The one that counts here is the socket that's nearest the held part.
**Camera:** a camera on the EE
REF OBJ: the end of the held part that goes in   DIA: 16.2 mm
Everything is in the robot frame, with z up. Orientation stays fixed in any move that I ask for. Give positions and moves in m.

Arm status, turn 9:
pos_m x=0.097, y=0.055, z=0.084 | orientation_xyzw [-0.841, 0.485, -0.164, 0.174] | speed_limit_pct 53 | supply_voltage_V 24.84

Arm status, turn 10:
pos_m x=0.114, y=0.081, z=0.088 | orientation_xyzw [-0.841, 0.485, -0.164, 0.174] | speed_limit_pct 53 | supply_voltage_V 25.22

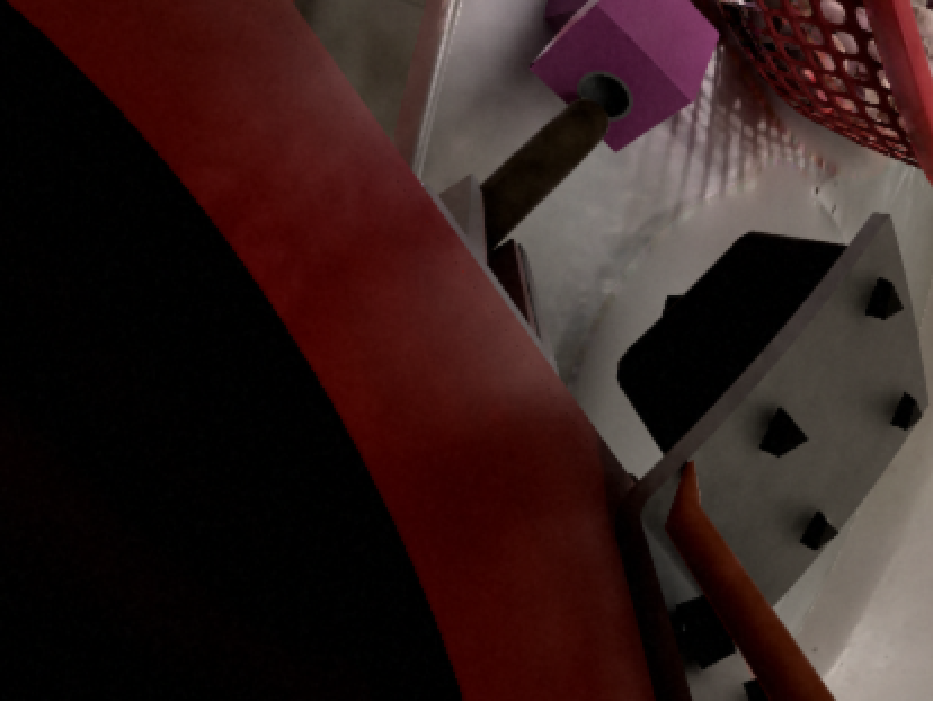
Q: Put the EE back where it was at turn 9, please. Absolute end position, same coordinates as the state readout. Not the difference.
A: x=0.097, y=0.055, z=0.084

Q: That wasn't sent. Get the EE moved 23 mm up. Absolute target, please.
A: x=0.114, y=0.081, z=0.111
